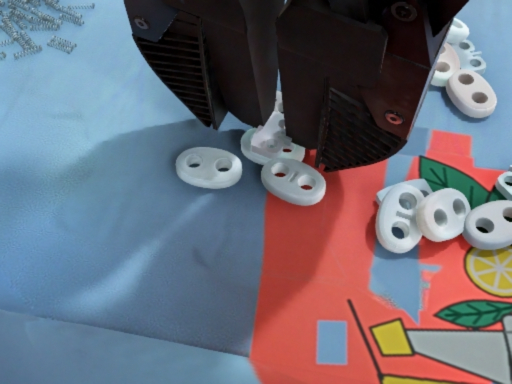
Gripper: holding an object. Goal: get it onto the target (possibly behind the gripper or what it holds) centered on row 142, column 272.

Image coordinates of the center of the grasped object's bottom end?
[274, 138]
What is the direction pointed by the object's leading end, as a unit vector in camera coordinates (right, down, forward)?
[-0.08, 0.60, 0.79]
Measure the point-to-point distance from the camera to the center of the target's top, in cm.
23.3 cm
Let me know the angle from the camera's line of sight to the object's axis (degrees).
42°
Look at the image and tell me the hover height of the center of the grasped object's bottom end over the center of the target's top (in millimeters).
2 mm
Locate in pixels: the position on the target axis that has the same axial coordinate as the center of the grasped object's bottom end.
[272, 138]
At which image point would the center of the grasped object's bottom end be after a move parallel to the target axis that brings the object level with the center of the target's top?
[274, 142]
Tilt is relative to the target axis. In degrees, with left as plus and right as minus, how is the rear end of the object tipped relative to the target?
-5°
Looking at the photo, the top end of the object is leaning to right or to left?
right
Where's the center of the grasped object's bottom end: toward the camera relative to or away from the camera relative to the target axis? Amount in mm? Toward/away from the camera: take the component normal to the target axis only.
0 mm
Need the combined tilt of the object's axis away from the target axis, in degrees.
5°
